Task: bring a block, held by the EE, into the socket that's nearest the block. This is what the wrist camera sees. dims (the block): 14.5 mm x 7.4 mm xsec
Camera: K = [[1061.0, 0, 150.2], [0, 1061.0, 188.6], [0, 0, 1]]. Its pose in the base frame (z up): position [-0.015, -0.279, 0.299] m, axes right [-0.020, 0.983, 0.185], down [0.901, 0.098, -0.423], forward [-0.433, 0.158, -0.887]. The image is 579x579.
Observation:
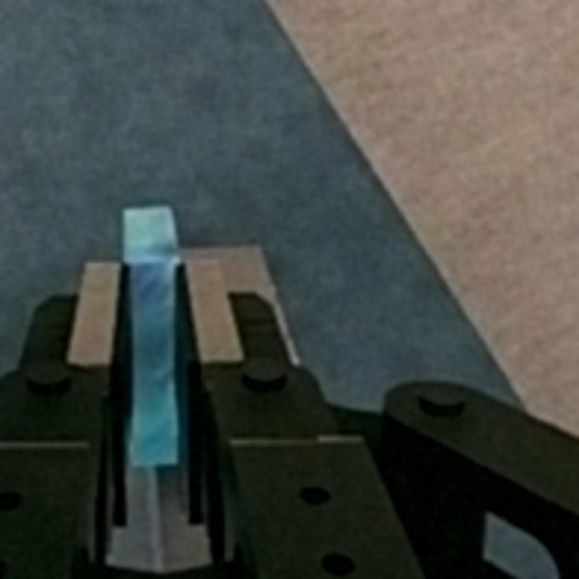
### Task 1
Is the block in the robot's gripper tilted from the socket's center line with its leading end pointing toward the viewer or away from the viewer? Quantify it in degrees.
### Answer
7° away
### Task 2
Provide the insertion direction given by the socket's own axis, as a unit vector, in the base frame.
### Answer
[0.64, 0.16, -0.75]
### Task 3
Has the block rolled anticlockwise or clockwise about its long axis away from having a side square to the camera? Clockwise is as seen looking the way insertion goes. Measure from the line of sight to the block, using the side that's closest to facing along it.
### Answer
Anticlockwise
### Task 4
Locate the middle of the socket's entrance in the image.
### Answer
(203, 479)
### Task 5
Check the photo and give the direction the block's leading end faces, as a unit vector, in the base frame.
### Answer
[0.54, 0.17, -0.83]
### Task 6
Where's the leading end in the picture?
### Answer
(151, 435)
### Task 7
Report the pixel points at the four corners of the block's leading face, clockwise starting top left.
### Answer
(127, 406), (168, 404), (176, 465), (132, 467)
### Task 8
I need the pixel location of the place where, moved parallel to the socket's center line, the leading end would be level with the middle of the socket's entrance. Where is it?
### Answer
(151, 454)
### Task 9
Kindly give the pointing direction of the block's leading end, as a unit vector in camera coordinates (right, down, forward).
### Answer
[0.00, 0.85, 0.53]
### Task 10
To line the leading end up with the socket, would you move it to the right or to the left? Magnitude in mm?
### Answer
8.9 mm right
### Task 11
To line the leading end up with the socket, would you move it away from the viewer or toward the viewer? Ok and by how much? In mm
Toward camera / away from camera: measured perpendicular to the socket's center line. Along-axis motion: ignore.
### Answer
6.3 mm toward
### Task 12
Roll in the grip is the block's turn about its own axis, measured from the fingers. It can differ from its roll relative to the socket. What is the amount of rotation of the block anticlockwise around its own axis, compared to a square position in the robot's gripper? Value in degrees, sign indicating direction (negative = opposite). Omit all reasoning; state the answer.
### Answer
4
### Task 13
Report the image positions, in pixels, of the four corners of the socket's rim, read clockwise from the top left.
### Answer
(172, 449), (224, 447), (236, 511), (180, 513)
